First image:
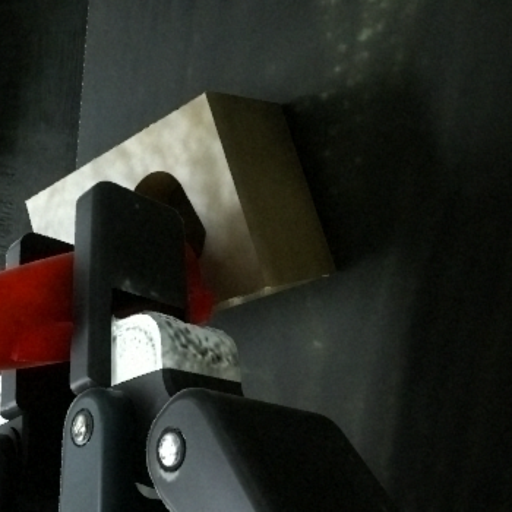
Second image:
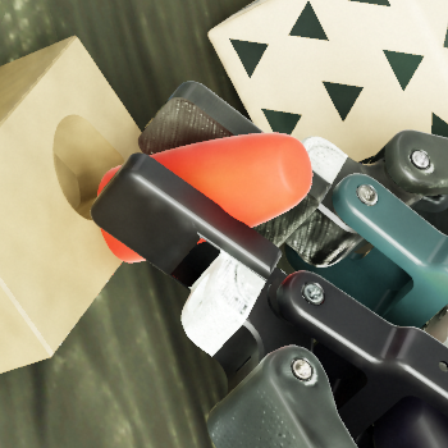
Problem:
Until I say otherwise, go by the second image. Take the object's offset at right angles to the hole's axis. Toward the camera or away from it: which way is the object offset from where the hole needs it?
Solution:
Away

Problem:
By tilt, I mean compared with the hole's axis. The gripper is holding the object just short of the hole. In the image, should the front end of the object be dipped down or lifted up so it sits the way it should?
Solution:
down

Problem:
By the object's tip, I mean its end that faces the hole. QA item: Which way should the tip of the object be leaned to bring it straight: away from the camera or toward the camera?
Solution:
The tip should be leaned 4.9° toward the camera.

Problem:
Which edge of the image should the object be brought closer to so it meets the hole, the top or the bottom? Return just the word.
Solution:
top
